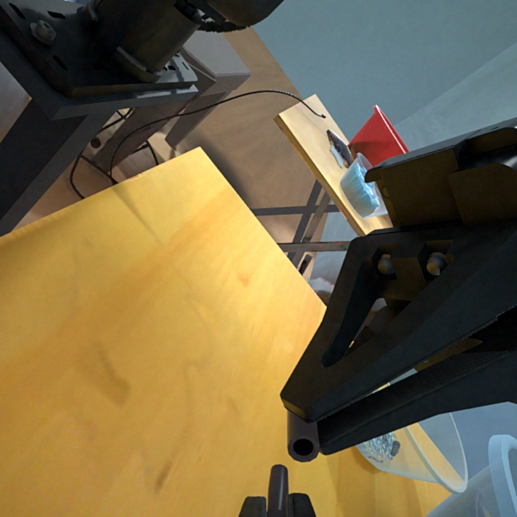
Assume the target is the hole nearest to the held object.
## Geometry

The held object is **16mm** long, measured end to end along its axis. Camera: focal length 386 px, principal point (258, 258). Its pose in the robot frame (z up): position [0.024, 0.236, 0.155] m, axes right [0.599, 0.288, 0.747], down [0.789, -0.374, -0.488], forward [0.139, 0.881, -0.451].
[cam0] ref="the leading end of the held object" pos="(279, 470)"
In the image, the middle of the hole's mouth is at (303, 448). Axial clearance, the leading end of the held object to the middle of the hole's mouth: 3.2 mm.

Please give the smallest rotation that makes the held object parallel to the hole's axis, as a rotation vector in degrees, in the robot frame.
[-5, -2, -6]

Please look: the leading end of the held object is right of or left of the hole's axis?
left

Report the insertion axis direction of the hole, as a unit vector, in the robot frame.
[0.00, 0.97, -0.25]

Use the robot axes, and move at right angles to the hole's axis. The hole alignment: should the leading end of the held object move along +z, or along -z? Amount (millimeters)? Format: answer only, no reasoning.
7.3 mm +z

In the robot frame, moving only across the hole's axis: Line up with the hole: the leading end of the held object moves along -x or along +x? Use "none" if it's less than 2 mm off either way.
none

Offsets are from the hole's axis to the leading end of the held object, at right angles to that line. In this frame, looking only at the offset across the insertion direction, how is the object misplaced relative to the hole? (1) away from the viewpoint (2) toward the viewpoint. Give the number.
1

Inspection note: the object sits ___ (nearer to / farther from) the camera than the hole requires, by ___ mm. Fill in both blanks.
Farther from, 4.2 mm

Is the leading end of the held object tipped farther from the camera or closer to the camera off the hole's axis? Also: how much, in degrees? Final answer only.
9° closer

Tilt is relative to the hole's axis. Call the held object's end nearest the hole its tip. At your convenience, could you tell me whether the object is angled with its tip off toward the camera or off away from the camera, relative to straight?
Toward

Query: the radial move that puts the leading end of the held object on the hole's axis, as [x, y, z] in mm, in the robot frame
[0.3, 1.9, 7.3]

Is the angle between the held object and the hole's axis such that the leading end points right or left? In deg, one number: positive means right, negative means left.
0

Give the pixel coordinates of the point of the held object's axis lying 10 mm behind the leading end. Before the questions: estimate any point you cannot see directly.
(277, 508)

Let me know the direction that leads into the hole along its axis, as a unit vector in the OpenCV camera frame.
[0.09, -0.24, 0.97]

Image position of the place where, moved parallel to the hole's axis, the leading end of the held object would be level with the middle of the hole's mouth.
(279, 461)

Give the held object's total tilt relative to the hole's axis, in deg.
9
